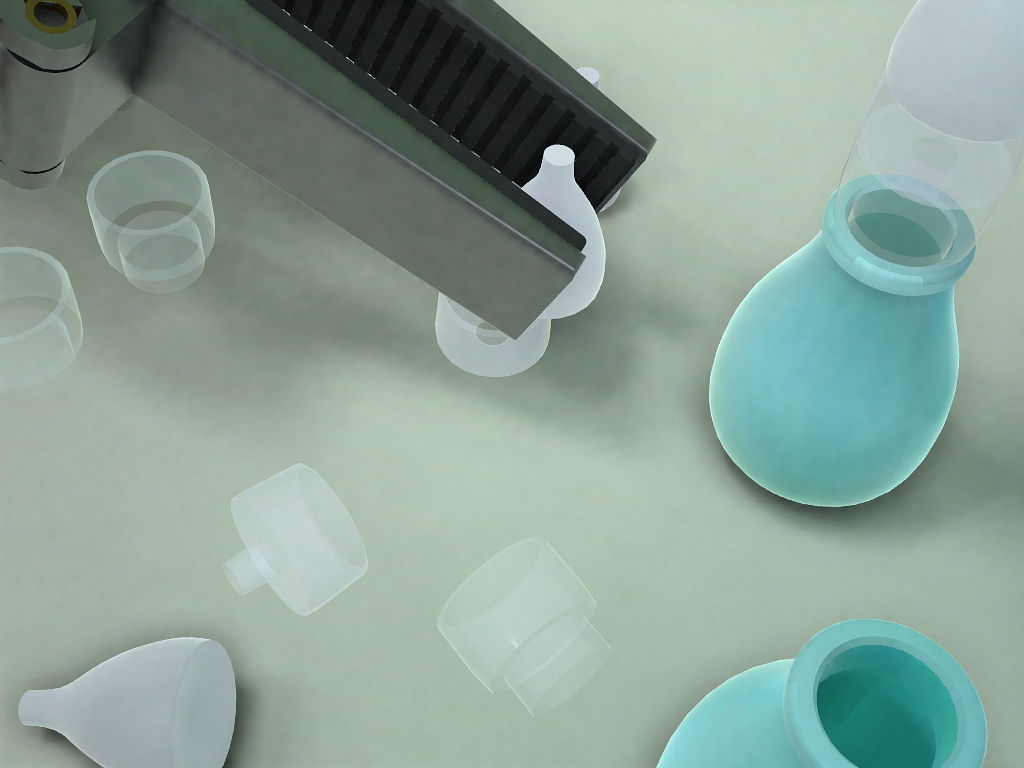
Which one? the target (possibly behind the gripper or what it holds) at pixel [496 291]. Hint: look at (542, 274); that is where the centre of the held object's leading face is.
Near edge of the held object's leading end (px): (537, 319)
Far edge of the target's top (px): (501, 249)
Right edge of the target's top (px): (553, 297)
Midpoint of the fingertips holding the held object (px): (571, 227)
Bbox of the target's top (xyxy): [439, 249, 552, 335]
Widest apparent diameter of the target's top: 114 px
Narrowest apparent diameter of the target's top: 86 px
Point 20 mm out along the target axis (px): (503, 207)
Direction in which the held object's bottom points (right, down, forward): [-0.08, 0.60, 0.79]
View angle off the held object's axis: 42.6°

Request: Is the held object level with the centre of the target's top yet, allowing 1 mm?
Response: No
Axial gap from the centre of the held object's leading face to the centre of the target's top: 6.9 mm
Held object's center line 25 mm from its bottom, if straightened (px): (557, 162)
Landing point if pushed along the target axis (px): (538, 301)

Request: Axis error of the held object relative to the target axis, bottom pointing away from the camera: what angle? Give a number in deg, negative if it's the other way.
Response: -0.8

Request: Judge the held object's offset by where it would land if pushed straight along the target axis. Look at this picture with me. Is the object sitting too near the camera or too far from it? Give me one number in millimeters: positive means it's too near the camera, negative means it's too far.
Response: +1.2 mm

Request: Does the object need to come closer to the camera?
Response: No.

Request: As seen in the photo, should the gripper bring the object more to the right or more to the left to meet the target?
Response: It should bring it more to the left.

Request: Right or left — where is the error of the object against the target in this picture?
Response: Right
